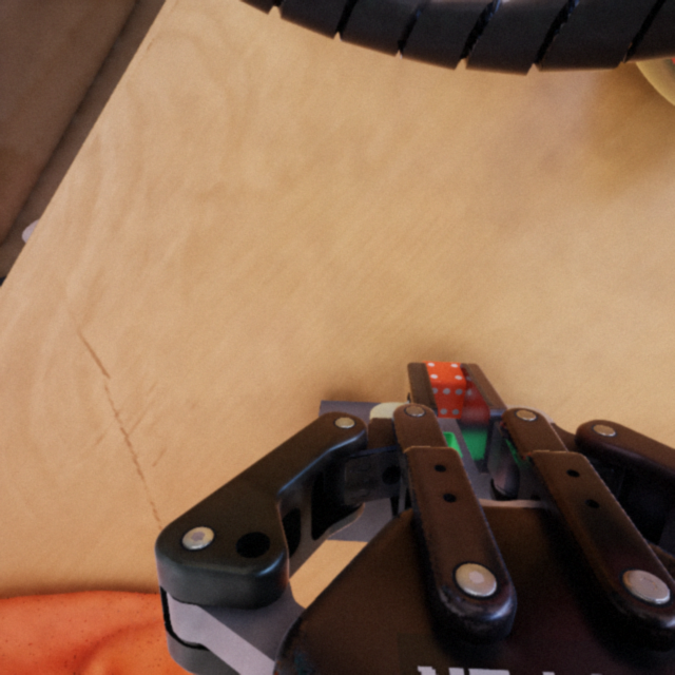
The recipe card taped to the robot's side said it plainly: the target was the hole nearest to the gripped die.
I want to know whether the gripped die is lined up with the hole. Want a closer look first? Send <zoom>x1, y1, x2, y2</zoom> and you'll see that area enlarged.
<zoom>370, 350, 520, 500</zoom>
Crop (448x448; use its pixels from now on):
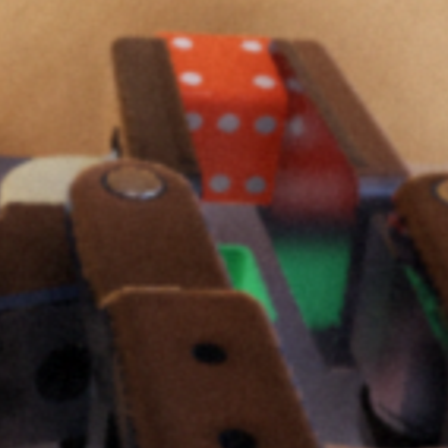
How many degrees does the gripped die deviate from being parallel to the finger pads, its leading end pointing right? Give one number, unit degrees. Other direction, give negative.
0
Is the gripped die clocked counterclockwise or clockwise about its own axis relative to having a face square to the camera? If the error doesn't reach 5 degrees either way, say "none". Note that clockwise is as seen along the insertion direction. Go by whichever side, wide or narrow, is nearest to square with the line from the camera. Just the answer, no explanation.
Counterclockwise
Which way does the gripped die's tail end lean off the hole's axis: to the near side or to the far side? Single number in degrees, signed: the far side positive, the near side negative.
-7
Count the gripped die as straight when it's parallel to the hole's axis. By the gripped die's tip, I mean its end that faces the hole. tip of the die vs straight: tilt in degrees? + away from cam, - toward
+7°
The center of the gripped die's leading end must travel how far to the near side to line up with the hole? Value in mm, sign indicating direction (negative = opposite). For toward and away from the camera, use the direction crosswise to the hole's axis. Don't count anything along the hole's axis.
4.5
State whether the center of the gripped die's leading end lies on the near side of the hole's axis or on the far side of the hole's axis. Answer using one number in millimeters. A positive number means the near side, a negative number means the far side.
-4.5
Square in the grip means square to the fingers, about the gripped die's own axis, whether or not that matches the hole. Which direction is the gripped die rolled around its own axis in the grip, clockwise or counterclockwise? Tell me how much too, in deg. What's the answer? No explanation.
1 degree clockwise
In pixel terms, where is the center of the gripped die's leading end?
(207, 170)
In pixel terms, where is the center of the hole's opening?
(191, 279)
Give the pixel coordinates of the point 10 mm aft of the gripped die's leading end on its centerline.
(216, 100)
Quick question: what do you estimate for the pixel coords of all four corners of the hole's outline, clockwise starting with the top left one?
(118, 243), (244, 248), (271, 320), (133, 313)
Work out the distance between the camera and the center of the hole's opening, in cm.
17.8 cm
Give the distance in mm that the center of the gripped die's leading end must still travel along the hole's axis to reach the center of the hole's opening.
12.6 mm
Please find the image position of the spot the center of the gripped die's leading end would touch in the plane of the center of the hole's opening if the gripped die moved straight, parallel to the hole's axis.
(196, 261)
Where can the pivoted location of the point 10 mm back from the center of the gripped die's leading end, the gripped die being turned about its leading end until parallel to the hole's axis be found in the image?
(215, 95)
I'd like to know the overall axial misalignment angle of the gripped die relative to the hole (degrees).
7
